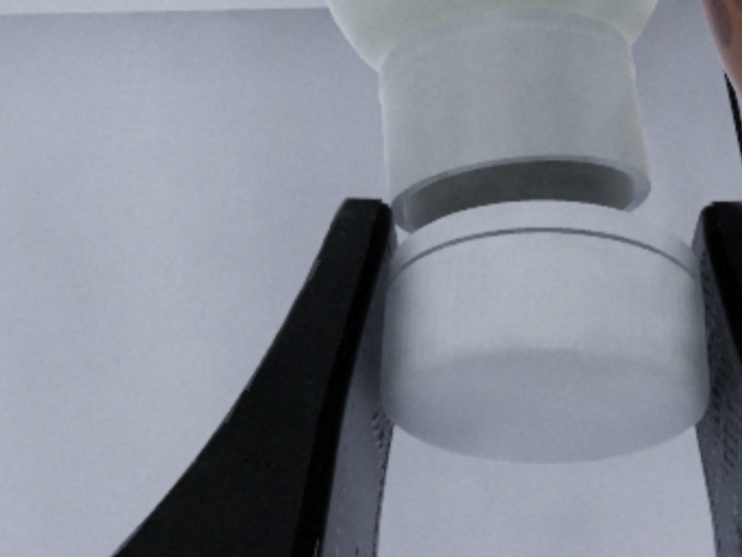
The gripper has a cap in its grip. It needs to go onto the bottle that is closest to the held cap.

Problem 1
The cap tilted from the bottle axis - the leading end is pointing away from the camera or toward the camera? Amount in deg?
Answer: away, 15°

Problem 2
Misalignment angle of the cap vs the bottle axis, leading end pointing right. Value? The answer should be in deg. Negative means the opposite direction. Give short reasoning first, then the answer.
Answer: Leading end at x=544, y=287
10 mm back along its center line: x=544, y=359
If it were straight, that would be at x=554, y=364
The difference has a component of 8.8 px left
At about 8.34 px/mm, that's 8.8 / 8.34 = 1.1 mm
Its tail end leans asin(1.1 / 10) = 6° that way, so its leading end points right
Final answer: 6

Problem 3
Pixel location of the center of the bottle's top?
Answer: x=520, y=205

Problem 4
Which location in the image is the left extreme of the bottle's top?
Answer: x=389, y=218

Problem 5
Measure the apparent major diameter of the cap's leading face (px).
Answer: 313 px

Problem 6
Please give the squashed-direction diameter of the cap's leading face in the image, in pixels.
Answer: 153 px

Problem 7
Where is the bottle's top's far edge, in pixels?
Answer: x=526, y=243

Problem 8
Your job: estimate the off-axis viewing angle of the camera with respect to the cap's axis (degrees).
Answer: 61°

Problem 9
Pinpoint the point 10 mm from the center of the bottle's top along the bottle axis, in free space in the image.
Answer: x=529, y=280

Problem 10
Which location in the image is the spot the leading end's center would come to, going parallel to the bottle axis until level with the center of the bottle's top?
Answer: x=534, y=208
